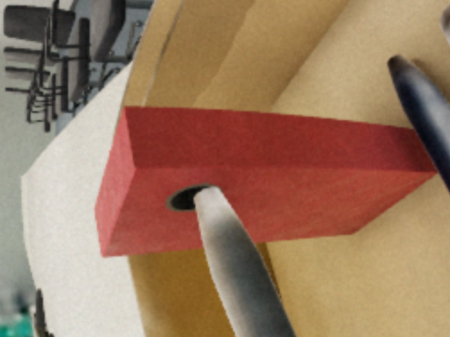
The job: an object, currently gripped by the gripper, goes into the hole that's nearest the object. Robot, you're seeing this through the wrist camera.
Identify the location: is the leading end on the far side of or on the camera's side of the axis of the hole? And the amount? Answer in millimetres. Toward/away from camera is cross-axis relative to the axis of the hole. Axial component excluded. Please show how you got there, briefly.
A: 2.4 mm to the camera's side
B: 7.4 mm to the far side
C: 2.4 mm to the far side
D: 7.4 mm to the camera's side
Leading end at (206, 194), hole at (194, 198)
Gap along the axis ≈ 3.3 mm
Pushed straight in, it lands at (203, 181)
Its miss has a component of 14.7 px towards the camera
Scale that way ≈ 2.0 px/mm
Offset = 14.7 / 2.0 = 7.4 mm
Answer: D
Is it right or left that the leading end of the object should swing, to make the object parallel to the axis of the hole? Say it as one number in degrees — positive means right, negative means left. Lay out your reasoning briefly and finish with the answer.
Leading end at (206, 194)
20 mm back along its center line: (241, 278)
If it were straight, that would be at (229, 282)
The difference has a component of 12.5 px right
At about 5.0 px/mm, that's 12.5 / 5.0 = 2.5 mm
Its back end leans asin(2.5 / 20) = 7° that way, so its leading end points left
Answer: 7
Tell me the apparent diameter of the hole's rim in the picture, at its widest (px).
48
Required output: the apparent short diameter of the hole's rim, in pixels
21
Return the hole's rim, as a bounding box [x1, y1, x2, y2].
[170, 186, 217, 210]
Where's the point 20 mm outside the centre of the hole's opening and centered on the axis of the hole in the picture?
(214, 279)
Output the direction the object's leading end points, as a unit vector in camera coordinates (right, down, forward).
[-0.39, -0.88, 0.26]
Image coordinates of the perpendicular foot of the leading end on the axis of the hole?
(197, 211)
